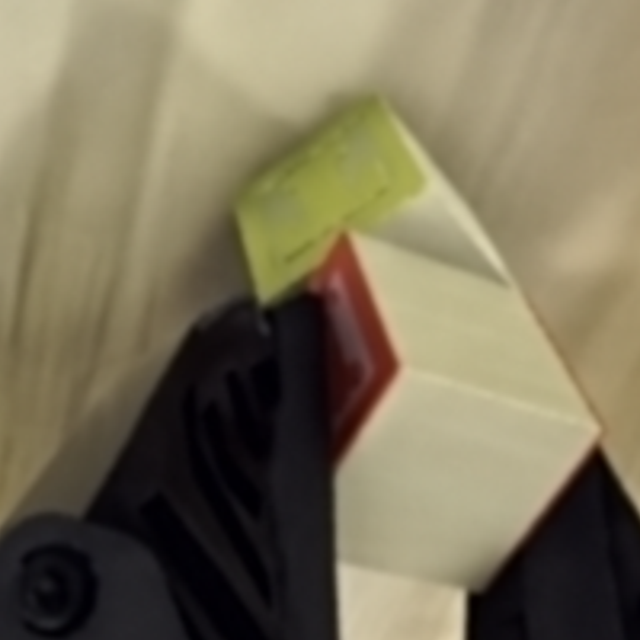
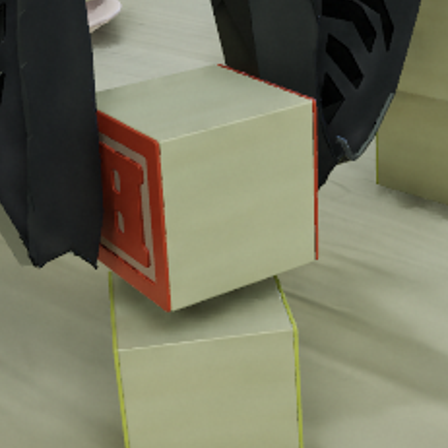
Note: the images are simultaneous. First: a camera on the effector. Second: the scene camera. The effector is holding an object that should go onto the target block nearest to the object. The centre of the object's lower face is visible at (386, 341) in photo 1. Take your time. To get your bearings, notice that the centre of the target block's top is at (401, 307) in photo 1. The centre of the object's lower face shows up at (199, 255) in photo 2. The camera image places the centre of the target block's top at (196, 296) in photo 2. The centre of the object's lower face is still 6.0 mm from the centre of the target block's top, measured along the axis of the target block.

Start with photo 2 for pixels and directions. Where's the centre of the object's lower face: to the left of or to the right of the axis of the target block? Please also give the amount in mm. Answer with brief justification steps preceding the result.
Leading end at (199, 255), target block at (196, 296)
Gap along the axis ≈ 6.0 mm
Pushed straight on, it lands at (202, 286)
Its miss has a component of 6.8 px to the right
Scale that way ≈ 5.7 px/mm
Offset = 6.8 / 5.7 = 1.2 mm
So: 1.2 mm right
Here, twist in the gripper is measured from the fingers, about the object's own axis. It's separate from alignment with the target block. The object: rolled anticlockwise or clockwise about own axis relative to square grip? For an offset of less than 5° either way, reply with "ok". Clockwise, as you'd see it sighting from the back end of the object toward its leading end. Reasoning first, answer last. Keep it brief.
Across its leading end, its midline runs from (124, 280) to (269, 232)
Square in the fingers, that would run from (119, 276) to (275, 236)
So it's rolled about 8° anticlockwise
So: Anticlockwise
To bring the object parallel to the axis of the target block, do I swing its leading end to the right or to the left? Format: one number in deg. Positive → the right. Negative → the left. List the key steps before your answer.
Leading end at (199, 255)
20 mm back along its center line: (193, 148)
If it were straight, that would be at (190, 149)
The difference has a component of 2.8 px to the right
At about 5.95 px/mm, that's 2.8 / 5.95 = 0.5 mm
Its back end leans asin(0.5 / 20) = 1° that way, so its leading end points to the left
So: 1
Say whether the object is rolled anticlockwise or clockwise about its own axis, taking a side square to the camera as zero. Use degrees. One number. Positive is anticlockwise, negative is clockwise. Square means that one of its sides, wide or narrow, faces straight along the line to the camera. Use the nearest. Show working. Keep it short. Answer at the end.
Across its leading end, its midline runs from (124, 280) to (269, 232)
Square to the camera, that would run from (113, 260) to (285, 250)
So it's rolled about 31° anticlockwise
So: 31
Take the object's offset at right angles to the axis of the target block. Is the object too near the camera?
No
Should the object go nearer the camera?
Yes
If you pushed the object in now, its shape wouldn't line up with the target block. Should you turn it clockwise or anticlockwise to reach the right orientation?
Turn it clockwise.
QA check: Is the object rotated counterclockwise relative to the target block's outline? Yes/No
Yes
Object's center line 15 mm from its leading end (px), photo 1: (413, 412)
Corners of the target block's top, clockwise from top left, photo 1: (259, 303), (428, 182), (531, 310), (377, 417)
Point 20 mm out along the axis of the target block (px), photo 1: (442, 398)
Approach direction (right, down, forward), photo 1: [-0.24, -0.51, 0.83]
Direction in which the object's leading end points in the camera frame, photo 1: [-0.22, -0.49, 0.84]
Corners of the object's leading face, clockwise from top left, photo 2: (85, 251), (225, 207), (319, 260), (168, 314)
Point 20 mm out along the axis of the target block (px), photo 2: (186, 191)
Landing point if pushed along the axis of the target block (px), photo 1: (375, 315)
